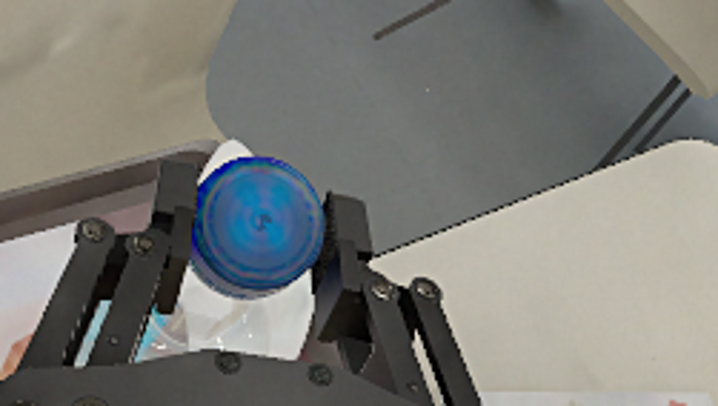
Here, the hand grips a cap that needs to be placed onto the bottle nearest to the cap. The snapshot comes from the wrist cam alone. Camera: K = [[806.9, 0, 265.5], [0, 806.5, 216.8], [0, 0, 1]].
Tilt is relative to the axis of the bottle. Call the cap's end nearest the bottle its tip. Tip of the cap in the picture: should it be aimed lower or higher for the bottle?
lower

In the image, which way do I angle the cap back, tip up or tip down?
Tip down

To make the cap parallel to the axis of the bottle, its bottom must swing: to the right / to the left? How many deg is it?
Left, 5.4 degrees

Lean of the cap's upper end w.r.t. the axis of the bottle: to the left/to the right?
Left

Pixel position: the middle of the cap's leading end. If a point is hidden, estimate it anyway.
[244, 235]

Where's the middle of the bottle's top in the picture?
[209, 278]

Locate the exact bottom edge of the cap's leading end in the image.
[239, 300]

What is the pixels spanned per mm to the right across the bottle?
3.6

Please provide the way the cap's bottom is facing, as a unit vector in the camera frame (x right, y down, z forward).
[-0.24, 0.22, 0.95]

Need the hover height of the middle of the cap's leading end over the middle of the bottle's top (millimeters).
27.1 mm

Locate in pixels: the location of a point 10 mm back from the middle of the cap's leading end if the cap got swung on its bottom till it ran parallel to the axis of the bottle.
[258, 216]

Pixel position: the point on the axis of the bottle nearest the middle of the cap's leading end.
[242, 234]

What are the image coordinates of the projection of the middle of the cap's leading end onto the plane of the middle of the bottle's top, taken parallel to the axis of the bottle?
[211, 278]
